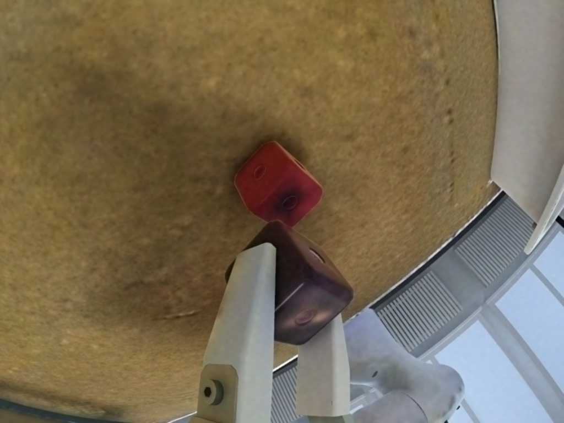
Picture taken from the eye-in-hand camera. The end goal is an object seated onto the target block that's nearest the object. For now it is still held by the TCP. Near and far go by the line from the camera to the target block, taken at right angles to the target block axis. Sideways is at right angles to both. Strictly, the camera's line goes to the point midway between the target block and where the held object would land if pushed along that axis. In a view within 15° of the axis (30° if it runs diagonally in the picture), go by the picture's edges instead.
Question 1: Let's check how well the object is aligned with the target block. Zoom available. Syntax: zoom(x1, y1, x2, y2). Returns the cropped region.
zoom(140, 140, 390, 390)
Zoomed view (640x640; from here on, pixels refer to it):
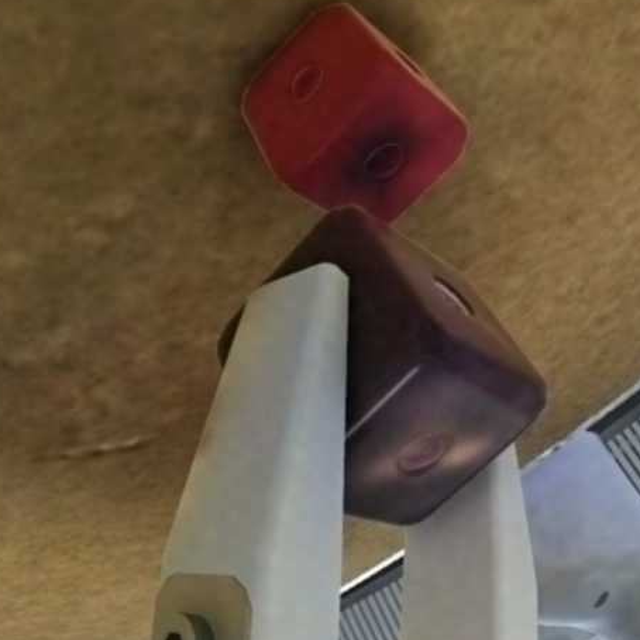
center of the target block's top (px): (386, 163)
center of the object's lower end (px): (339, 303)
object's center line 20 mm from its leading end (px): (383, 382)
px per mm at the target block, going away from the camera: 3.5
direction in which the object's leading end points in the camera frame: [-0.37, -0.52, 0.77]
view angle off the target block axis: 46.6°
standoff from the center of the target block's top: 24 mm
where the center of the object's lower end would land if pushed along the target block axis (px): (295, 218)
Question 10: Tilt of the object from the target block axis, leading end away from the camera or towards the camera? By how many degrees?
7.6° away
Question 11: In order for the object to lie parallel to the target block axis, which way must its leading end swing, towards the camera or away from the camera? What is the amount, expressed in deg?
7.6° towards
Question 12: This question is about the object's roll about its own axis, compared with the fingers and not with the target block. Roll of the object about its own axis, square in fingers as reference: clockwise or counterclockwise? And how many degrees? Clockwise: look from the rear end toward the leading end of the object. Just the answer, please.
0.5° counterclockwise
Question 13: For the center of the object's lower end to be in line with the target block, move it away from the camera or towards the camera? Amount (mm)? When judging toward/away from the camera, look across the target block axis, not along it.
0 mm
